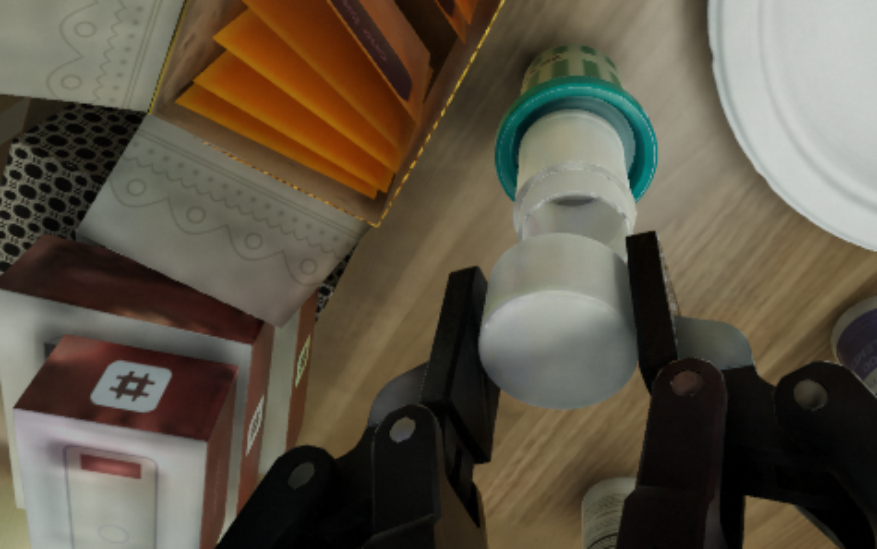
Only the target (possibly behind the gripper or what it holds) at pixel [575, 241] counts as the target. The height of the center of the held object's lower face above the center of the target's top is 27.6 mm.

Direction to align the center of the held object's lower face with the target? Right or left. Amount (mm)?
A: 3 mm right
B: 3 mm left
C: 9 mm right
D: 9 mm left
A
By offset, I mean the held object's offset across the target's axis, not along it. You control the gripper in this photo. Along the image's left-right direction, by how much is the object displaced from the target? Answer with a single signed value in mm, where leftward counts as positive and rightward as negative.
+3 mm
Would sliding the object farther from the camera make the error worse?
No
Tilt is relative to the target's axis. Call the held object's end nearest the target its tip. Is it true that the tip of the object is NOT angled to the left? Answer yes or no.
yes
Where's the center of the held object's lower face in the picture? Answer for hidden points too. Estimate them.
(561, 292)
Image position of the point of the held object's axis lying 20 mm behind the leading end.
(557, 357)
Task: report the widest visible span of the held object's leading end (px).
147 px
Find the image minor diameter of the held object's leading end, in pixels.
115 px
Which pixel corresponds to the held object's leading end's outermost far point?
(563, 347)
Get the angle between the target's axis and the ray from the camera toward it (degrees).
34°
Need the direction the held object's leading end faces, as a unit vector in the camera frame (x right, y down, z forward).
[0.07, -0.53, 0.85]
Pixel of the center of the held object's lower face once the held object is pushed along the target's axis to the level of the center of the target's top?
(561, 224)
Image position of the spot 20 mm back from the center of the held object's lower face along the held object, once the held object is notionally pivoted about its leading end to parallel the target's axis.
(561, 355)
